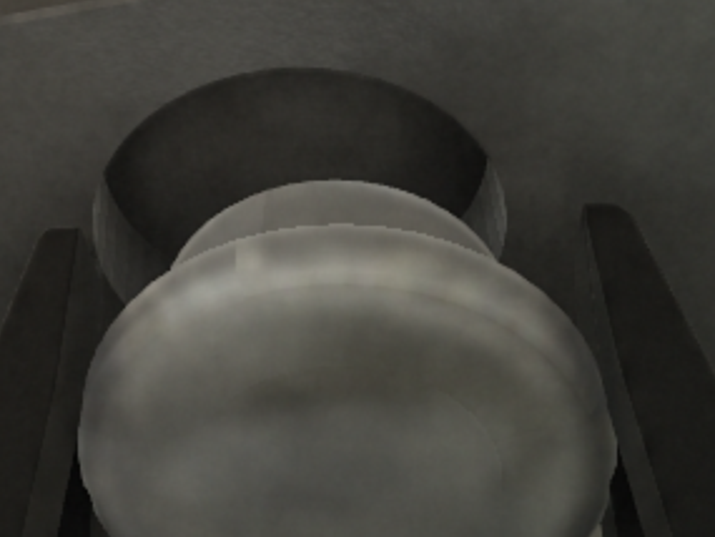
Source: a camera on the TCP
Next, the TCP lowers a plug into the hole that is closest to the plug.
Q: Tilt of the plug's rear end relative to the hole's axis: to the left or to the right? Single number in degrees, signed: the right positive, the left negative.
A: -1
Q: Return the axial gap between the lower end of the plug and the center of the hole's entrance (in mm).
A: 9.7 mm
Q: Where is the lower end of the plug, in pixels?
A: (334, 319)
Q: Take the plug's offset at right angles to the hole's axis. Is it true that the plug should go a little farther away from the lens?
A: No
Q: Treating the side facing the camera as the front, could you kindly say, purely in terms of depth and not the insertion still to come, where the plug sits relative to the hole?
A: Behind it
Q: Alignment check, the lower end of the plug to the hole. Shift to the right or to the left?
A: left
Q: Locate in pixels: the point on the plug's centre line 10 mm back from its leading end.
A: (339, 403)
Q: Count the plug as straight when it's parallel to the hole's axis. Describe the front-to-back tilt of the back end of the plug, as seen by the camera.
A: Leaning toward the camera
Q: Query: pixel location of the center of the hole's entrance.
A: (296, 230)
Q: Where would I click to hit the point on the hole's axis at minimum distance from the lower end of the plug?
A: (301, 307)
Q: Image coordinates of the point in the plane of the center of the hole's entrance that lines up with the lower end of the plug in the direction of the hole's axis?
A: (328, 241)
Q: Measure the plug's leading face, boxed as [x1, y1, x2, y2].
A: [158, 177, 514, 448]
